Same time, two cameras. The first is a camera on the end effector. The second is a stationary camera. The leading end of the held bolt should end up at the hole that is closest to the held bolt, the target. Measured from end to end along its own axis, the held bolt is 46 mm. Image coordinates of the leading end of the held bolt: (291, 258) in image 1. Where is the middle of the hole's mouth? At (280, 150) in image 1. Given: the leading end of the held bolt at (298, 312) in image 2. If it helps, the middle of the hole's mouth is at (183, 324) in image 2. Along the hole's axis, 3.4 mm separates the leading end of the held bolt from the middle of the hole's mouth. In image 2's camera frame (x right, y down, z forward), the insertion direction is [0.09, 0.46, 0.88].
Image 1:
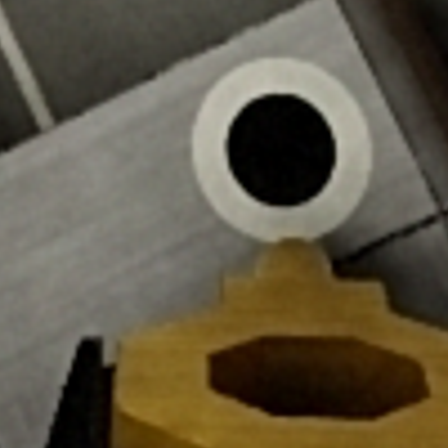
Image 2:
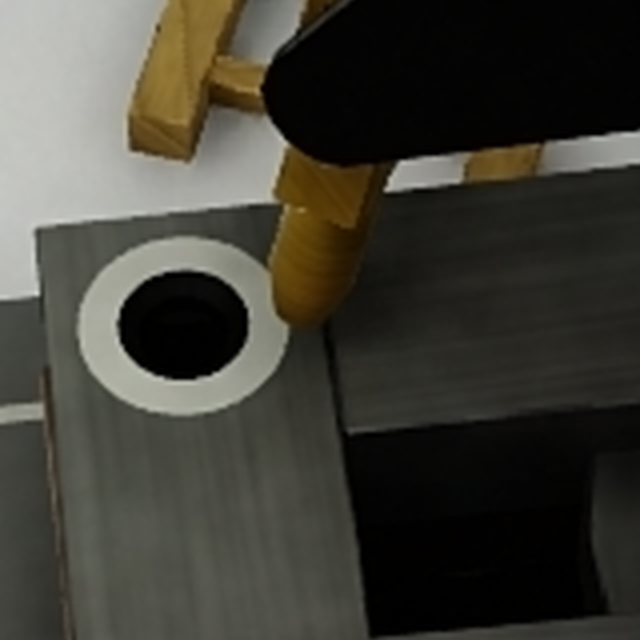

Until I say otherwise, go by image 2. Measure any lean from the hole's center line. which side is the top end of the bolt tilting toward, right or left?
right
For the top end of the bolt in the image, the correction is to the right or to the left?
left
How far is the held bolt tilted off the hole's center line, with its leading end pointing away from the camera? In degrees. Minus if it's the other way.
-13
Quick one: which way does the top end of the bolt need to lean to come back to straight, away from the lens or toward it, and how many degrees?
Toward the lens, 13°
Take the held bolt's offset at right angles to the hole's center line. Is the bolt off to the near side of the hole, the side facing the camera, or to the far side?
near
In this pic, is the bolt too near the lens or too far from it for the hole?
Too near
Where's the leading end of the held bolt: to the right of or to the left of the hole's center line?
right
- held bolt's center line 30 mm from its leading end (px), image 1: (313, 405)
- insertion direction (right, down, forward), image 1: [0.29, 0.06, 0.96]
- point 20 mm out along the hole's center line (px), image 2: (177, 154)
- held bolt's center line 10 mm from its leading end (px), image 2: (332, 205)
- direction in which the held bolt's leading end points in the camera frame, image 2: [-0.13, 0.63, 0.76]
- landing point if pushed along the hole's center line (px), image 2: (298, 338)
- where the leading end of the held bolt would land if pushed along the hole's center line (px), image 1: (300, 250)
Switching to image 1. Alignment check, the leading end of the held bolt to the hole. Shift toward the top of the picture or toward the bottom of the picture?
up
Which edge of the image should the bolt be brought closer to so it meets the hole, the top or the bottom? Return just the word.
top
